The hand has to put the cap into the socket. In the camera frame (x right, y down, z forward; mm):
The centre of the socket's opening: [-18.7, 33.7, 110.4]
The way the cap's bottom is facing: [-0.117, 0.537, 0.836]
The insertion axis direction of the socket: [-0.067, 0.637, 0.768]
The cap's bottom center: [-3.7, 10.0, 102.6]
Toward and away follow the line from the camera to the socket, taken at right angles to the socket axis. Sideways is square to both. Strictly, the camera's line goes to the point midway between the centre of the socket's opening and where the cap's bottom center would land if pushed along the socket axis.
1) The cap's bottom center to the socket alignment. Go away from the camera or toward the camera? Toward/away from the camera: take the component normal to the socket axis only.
Toward
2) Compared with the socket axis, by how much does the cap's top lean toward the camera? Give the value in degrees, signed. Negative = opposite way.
7.2
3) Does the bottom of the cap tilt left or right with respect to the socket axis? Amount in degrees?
Left, 2.2°
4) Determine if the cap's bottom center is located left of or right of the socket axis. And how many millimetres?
Right, 14.7 mm
